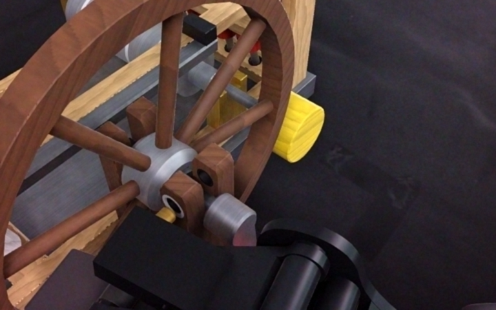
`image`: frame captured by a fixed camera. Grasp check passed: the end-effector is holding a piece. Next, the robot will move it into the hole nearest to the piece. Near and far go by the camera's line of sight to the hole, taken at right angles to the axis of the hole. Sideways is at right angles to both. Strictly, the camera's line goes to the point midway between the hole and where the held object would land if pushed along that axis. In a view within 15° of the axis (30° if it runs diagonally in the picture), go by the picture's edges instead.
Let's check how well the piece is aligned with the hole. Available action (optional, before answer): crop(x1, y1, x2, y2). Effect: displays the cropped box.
crop(130, 160, 230, 260)
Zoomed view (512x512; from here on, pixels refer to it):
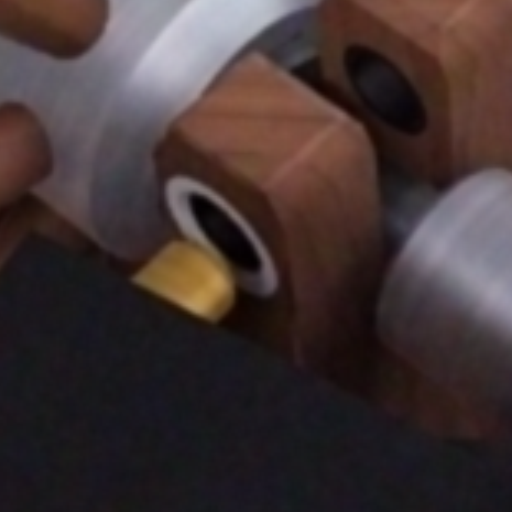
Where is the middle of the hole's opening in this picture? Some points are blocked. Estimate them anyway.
[222, 235]
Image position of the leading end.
[212, 264]
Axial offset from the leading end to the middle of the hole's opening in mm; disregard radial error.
3.2 mm
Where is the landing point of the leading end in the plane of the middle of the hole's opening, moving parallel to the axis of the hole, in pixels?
[251, 228]
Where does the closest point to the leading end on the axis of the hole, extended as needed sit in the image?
[184, 270]
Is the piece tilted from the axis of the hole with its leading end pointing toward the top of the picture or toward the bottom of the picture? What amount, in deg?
Up, 1°
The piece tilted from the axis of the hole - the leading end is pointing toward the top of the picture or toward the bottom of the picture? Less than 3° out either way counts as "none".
none
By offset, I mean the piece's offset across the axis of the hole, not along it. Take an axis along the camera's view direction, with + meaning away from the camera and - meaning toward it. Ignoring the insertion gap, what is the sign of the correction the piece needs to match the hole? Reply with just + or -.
+
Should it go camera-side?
No.
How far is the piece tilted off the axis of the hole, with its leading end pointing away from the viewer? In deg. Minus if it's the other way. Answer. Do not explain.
2
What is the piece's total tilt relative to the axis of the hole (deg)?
2°
